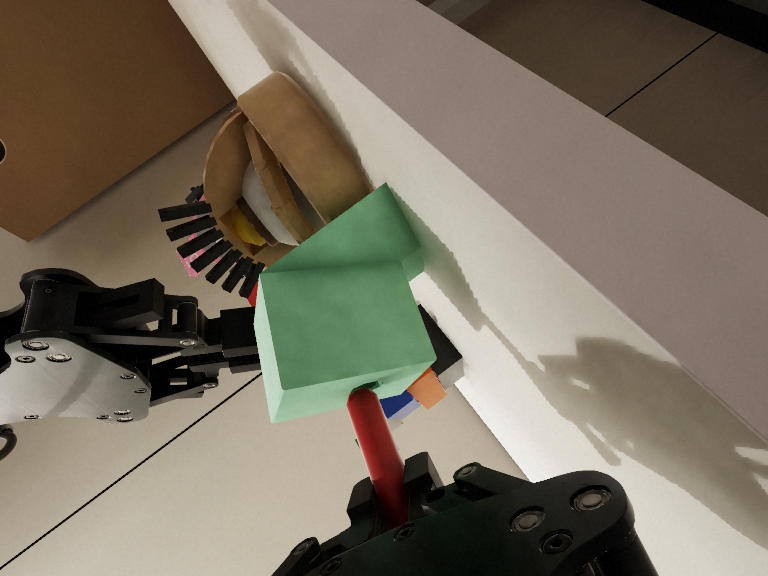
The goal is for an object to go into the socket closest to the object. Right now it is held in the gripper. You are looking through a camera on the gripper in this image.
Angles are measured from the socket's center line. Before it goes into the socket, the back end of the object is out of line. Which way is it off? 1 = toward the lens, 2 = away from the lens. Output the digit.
1

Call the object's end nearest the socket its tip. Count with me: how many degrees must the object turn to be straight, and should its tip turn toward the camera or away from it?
4 degrees, toward the camera.

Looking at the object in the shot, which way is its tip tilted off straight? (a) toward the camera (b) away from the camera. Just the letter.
b

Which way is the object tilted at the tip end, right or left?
Left

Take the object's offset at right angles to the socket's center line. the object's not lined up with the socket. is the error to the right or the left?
to the left

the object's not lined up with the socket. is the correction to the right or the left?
to the right
